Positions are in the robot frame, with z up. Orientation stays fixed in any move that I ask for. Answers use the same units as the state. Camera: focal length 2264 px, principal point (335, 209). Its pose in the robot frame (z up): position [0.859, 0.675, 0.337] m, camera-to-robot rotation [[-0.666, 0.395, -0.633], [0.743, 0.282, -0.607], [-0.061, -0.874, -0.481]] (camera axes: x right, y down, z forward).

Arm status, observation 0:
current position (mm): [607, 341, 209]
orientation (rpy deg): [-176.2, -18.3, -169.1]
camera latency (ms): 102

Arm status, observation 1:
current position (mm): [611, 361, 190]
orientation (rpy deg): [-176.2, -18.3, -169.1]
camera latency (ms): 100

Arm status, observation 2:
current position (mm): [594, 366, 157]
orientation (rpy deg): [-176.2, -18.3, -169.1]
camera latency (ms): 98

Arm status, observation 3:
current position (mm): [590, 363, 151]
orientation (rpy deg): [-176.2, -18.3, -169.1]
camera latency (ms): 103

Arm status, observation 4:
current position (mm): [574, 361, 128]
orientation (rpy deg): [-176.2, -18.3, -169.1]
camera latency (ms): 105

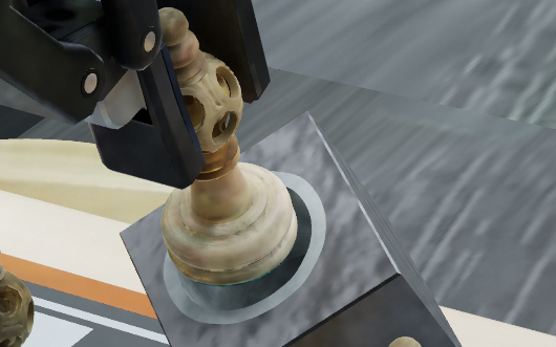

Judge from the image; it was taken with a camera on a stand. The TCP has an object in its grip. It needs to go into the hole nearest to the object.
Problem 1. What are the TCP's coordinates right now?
[574, 361, 128]

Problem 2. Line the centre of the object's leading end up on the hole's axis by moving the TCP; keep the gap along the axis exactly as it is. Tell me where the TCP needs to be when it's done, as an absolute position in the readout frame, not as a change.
[573, 360, 129]
